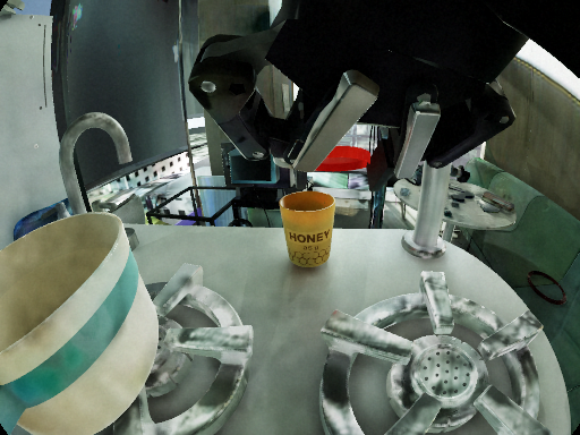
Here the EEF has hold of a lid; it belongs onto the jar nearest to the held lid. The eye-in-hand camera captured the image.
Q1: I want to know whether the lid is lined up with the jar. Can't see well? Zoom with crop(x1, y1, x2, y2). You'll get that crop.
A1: crop(240, 80, 450, 290)
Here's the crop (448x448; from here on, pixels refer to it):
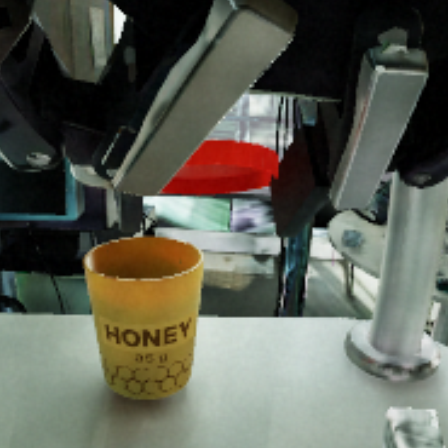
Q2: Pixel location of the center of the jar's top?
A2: [143, 255]
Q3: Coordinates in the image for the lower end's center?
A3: [205, 181]
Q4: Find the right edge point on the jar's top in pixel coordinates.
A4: [204, 255]
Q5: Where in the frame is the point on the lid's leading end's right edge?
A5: [279, 181]
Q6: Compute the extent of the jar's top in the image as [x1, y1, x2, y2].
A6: [82, 235, 204, 280]
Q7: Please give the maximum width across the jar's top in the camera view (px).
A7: 122 px
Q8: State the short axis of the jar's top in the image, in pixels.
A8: 45 px
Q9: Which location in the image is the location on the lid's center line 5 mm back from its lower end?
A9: [205, 167]
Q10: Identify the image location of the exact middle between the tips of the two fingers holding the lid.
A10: [204, 210]
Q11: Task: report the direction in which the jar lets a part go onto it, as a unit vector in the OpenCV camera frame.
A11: [0.06, 0.90, 0.43]
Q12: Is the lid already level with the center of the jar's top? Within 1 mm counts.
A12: no
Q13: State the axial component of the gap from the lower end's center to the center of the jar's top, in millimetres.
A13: 30.0 mm
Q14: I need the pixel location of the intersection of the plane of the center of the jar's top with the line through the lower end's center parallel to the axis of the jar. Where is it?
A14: [205, 263]
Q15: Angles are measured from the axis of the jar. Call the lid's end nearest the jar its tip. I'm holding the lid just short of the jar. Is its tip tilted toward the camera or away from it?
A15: Toward the camera.
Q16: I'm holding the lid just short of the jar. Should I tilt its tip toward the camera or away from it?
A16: Away from the camera.
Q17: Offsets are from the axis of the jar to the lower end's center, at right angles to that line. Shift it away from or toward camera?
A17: Away
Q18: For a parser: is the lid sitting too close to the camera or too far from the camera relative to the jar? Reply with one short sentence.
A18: It is too close to the camera.
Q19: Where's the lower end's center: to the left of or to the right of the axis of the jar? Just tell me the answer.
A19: right
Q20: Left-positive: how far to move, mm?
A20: 22.5 mm
